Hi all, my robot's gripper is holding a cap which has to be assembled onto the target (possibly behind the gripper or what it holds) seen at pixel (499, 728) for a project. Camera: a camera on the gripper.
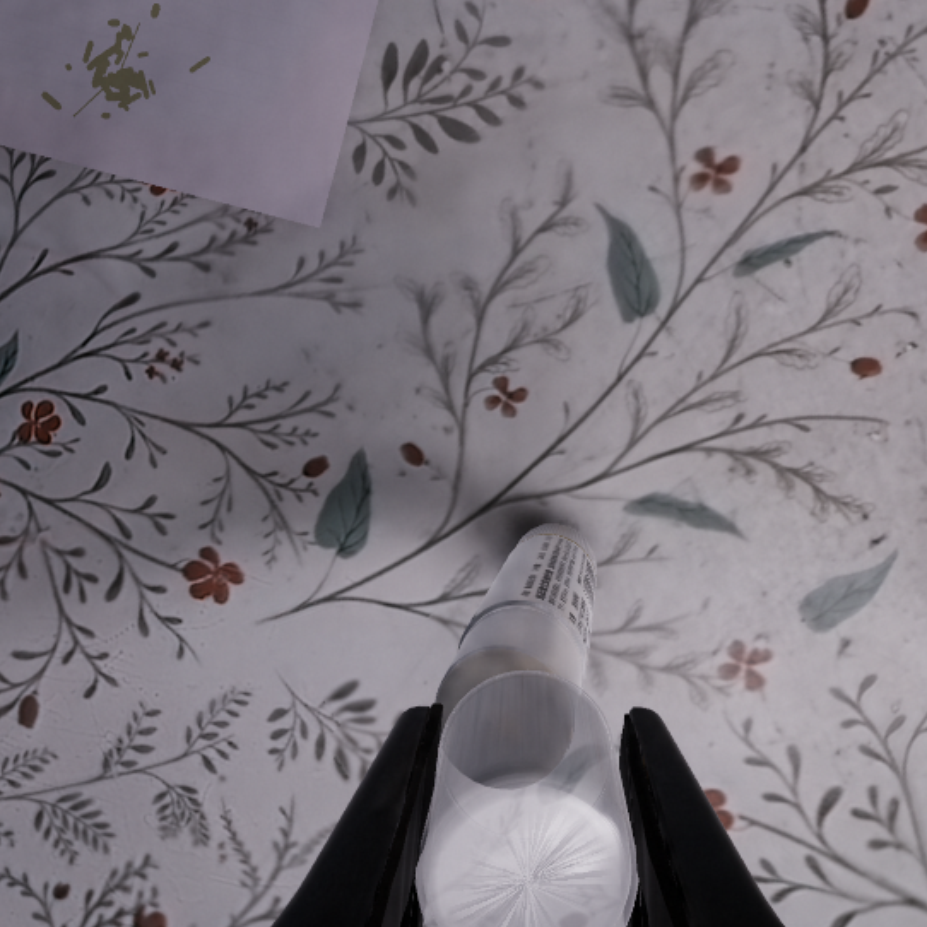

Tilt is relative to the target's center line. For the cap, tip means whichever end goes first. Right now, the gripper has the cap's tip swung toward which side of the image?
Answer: Left
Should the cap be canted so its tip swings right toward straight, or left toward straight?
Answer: Right
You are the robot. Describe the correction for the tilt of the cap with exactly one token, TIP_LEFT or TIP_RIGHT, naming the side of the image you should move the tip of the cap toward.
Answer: TIP_RIGHT
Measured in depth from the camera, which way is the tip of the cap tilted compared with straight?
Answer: Away from the camera
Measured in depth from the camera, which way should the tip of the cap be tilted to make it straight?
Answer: Toward the camera
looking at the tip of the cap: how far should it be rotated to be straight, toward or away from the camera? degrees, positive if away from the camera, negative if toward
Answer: -3°
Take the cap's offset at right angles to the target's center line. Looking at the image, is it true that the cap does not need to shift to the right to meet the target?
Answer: Yes
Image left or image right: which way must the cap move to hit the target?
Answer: Image left
